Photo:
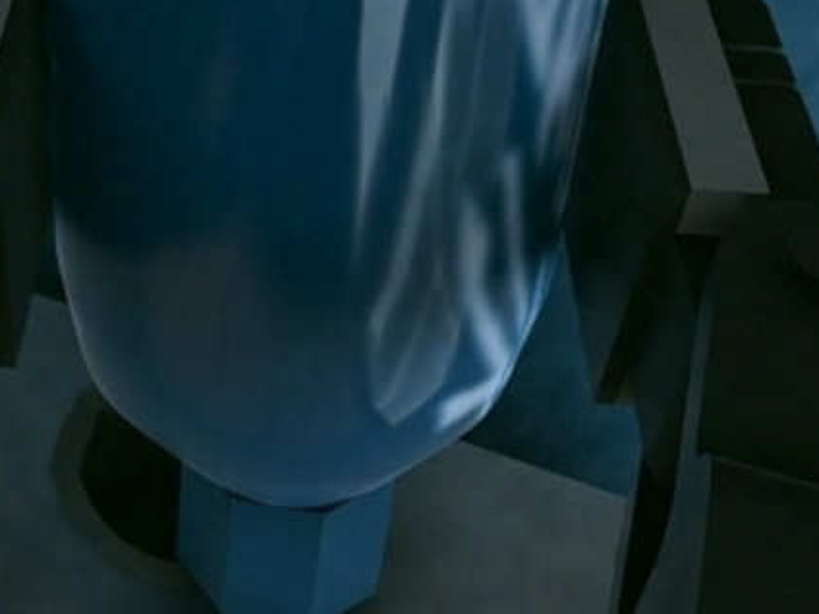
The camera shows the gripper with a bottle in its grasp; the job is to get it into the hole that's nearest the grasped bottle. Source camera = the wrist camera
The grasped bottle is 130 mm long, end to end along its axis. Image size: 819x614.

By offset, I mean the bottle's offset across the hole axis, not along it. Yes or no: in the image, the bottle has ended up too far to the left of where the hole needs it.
No
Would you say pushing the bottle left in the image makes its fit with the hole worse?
No
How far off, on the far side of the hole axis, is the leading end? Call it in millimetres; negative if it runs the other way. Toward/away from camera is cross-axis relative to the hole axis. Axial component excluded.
-6
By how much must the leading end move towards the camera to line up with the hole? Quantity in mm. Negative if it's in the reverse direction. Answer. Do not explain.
-6
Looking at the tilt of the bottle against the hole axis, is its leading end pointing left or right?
Right
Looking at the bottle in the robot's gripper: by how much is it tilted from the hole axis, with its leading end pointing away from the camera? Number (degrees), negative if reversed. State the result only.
-1
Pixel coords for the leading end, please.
(282, 543)
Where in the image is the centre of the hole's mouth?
(186, 472)
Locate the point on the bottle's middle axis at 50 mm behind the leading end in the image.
(321, 127)
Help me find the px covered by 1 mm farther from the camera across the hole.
7.4
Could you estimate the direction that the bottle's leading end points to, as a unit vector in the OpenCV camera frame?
[-0.07, 0.83, 0.55]
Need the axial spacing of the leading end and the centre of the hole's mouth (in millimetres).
3 mm
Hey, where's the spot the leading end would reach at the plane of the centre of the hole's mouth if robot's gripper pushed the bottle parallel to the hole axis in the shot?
(275, 559)
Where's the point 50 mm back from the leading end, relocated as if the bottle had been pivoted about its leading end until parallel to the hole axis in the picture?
(457, 178)
